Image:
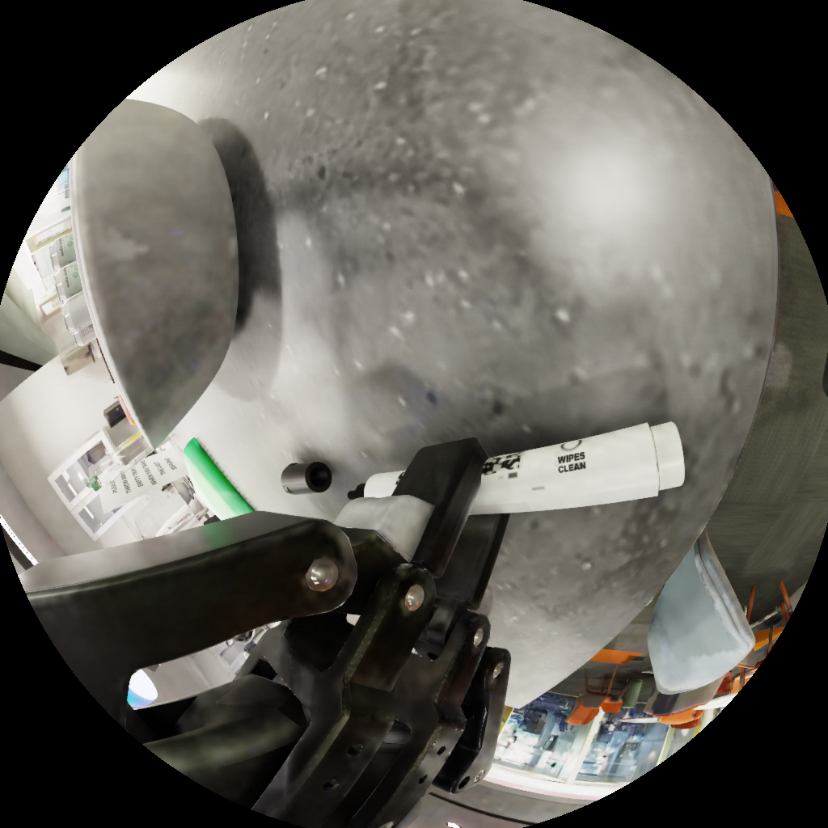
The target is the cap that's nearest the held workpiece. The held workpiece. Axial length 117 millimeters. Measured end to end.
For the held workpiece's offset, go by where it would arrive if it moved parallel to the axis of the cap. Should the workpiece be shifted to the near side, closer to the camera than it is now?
No

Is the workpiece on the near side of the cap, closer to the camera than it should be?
Yes

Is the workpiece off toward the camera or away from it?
toward

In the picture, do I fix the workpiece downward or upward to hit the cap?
Fix it upward in the picture.
